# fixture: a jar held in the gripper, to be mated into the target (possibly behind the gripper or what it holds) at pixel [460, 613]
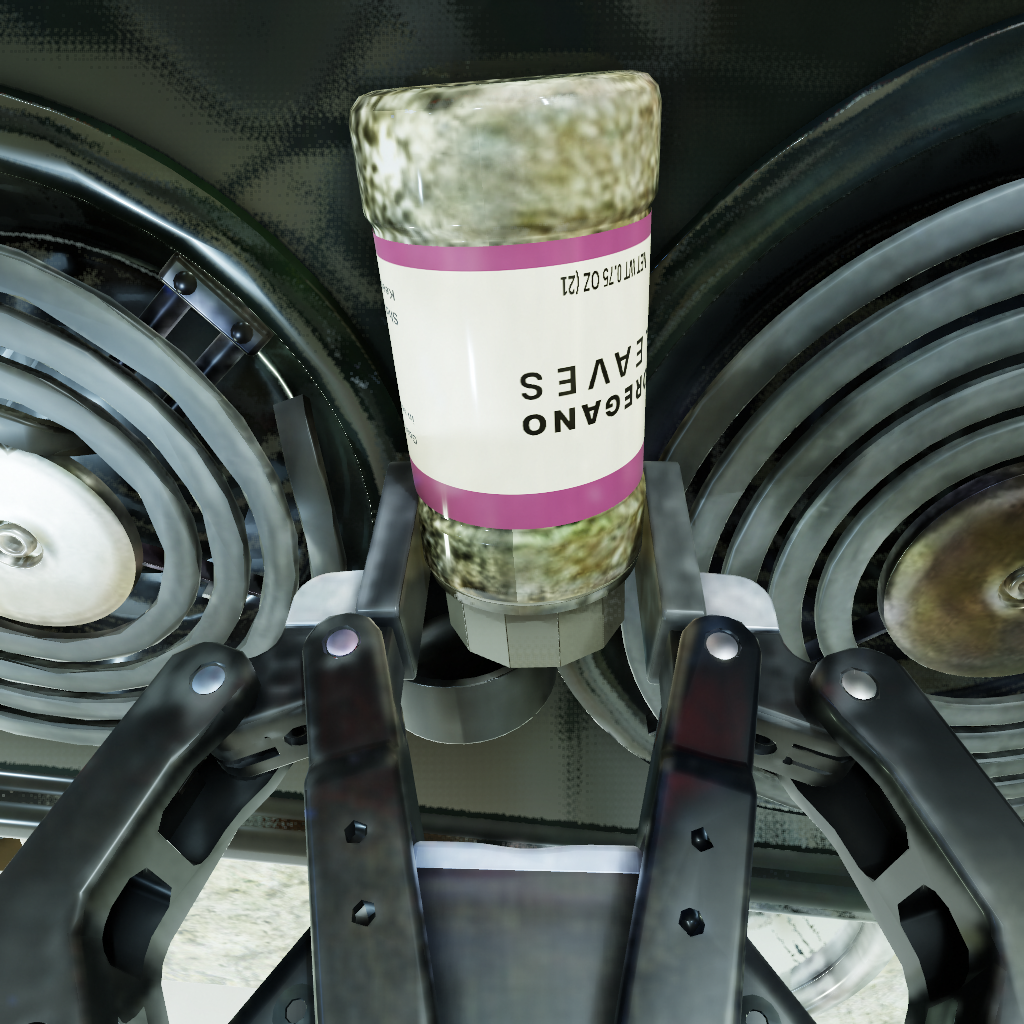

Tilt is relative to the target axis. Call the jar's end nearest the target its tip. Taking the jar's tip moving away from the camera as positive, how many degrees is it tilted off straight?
-3°

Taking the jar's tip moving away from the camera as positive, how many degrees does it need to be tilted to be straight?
3°

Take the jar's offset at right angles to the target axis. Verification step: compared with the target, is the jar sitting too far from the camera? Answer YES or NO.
NO

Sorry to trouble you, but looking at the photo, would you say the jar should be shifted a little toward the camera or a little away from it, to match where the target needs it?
away

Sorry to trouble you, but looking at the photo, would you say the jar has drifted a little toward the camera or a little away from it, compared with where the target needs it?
toward

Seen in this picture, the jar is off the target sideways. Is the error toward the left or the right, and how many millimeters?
Toward the right, 17.3 mm

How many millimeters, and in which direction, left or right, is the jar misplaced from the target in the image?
17.3 mm, right

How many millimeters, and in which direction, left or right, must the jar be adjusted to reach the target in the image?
17.3 mm, left
